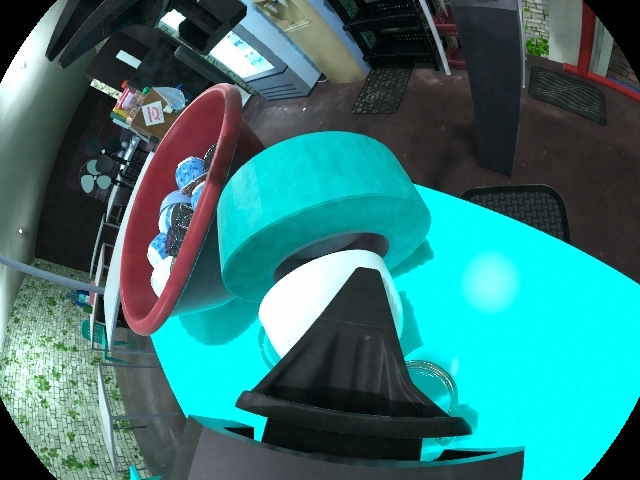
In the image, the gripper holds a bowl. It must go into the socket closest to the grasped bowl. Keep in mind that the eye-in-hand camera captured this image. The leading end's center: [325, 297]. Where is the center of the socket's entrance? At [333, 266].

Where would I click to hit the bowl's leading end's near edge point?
[308, 261]

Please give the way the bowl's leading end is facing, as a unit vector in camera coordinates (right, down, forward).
[-0.38, -0.67, 0.64]

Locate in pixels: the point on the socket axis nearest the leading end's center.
[343, 298]

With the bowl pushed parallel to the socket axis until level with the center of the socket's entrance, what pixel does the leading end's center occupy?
[315, 263]

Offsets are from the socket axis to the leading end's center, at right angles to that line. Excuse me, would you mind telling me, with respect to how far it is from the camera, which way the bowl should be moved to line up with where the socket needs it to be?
Farther from the camera

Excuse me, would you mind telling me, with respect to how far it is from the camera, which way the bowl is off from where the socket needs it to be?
Too near the camera

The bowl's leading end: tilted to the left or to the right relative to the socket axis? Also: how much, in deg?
9 deg left

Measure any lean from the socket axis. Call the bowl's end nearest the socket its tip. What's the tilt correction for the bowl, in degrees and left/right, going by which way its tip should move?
9° right

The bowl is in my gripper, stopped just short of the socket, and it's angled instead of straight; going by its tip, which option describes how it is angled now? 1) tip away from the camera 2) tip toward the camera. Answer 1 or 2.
1

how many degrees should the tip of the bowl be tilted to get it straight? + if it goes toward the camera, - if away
+13°

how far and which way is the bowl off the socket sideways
10.8 mm left

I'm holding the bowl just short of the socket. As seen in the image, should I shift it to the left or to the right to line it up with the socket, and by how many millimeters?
To the right, 10.8 mm
